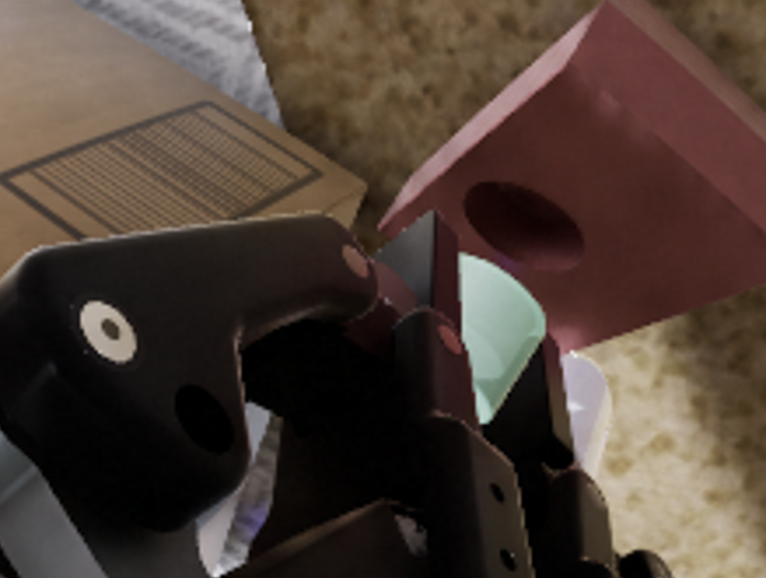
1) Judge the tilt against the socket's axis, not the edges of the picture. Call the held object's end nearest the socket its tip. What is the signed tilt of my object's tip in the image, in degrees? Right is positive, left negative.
5°

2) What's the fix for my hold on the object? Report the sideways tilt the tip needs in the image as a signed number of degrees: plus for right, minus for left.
-5°
